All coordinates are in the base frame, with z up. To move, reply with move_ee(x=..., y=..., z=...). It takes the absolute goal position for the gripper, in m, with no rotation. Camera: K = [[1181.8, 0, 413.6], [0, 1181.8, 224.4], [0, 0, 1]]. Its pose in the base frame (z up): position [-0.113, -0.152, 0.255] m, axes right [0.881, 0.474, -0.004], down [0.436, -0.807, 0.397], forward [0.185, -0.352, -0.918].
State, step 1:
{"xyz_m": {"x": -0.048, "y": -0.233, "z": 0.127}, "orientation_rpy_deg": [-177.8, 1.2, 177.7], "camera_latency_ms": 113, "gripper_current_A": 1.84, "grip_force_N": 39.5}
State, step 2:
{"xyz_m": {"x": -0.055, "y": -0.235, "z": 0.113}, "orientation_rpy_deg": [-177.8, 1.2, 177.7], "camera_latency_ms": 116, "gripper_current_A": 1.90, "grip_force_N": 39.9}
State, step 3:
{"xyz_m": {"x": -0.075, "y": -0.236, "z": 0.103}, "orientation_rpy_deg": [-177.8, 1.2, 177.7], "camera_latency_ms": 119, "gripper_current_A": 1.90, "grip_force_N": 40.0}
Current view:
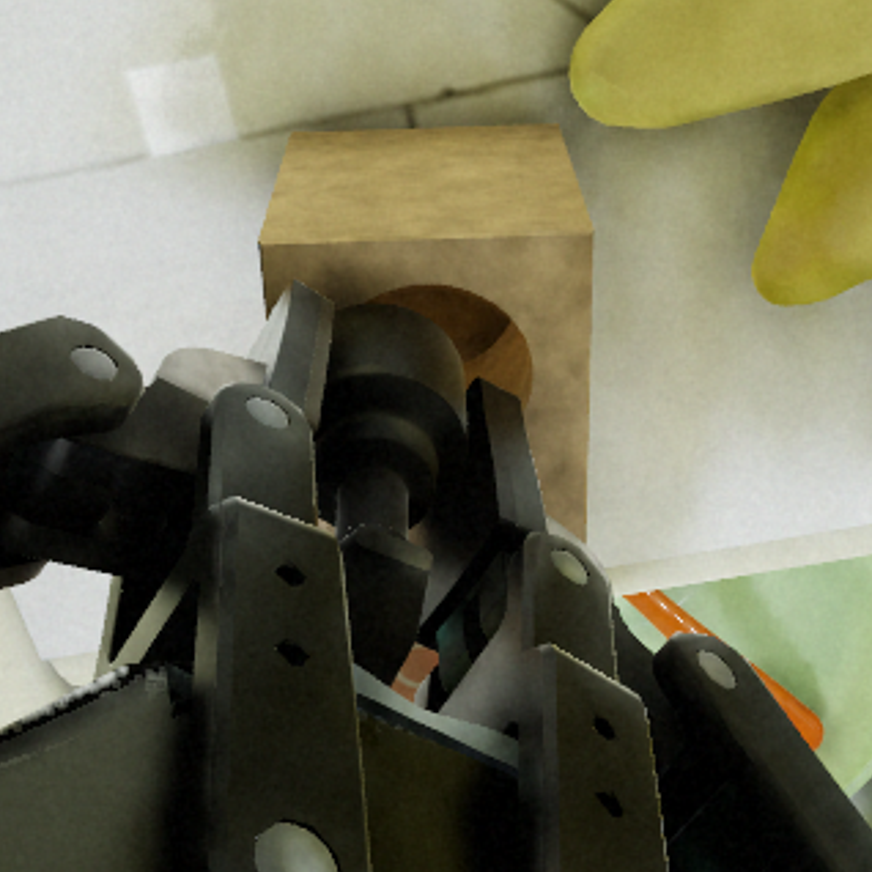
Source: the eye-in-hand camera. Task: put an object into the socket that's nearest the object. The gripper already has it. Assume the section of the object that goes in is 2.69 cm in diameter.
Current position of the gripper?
{"x": -0.075, "y": -0.236, "z": 0.103}
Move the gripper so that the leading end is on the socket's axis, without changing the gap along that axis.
move_ee(x=-0.068, y=-0.233, z=0.103)
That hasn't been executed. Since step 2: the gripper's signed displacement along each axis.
{"x": -0.020, "y": -0.001, "z": -0.010}
